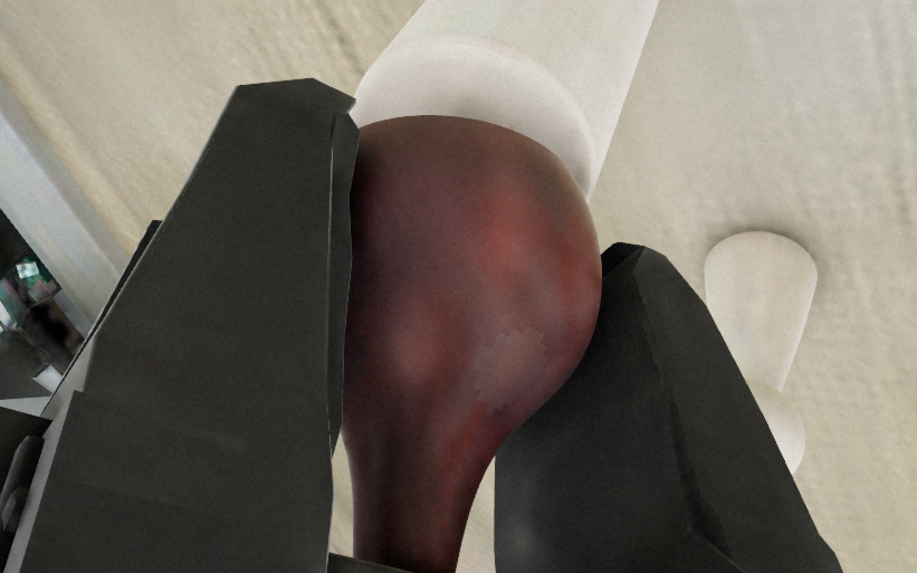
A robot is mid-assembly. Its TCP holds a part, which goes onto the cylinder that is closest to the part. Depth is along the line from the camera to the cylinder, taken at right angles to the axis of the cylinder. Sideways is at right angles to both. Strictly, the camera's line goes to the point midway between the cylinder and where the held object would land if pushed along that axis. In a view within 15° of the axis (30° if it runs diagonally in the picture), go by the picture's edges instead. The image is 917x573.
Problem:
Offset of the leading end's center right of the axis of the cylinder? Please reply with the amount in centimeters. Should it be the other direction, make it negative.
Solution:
0.0
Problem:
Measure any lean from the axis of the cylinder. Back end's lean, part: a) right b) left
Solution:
a
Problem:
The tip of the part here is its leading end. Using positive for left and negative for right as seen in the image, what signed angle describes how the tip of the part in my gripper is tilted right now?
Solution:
19°
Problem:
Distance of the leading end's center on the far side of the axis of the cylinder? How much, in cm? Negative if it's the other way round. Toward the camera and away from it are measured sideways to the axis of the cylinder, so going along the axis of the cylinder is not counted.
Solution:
0.0
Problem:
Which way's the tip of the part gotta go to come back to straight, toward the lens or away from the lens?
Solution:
Away
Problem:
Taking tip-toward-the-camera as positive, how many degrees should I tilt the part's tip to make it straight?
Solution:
-14 degrees
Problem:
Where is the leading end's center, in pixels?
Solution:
(446, 196)
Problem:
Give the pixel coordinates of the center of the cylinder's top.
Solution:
(464, 160)
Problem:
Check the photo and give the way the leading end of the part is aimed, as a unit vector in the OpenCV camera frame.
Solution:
[0.12, -0.84, 0.53]
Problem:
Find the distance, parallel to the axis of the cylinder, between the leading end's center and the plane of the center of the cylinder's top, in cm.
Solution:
0.7 cm
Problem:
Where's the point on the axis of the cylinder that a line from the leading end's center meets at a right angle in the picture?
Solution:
(443, 197)
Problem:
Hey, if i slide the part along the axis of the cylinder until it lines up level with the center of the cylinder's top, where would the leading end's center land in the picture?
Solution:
(467, 159)
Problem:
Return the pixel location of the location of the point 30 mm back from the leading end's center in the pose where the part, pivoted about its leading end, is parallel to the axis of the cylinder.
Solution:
(328, 408)
